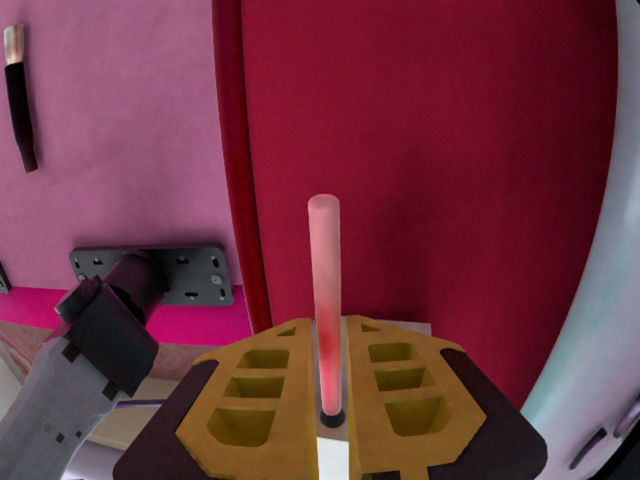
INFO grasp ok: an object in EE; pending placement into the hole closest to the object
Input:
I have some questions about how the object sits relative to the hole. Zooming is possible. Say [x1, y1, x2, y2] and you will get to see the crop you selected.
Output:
[290, 340, 390, 440]
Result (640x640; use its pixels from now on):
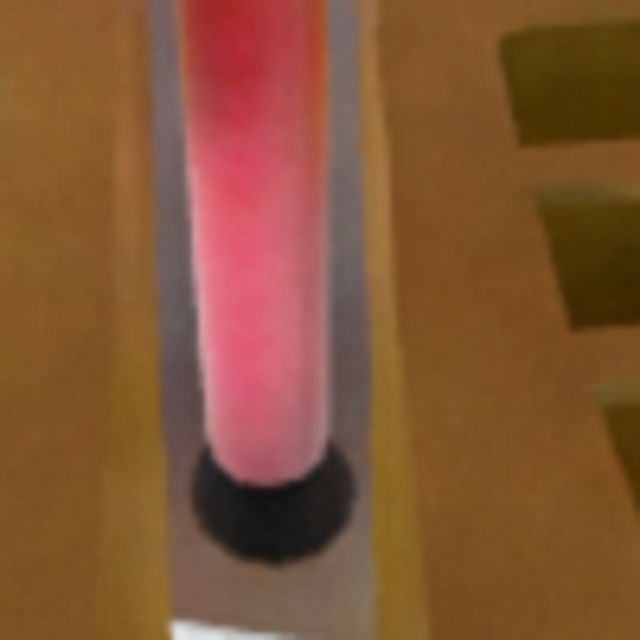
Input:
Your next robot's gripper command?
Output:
Move the object 2.4 mm to the near side. Then guide it straight in.
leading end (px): [268, 437]
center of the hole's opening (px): [273, 491]
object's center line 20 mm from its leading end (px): [260, 233]
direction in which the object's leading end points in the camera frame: [0.05, 0.88, 0.47]
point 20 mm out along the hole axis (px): [268, 290]
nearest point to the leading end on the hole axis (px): [272, 470]
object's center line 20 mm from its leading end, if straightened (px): [262, 226]
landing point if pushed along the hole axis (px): [268, 458]
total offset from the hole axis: 2.4 mm
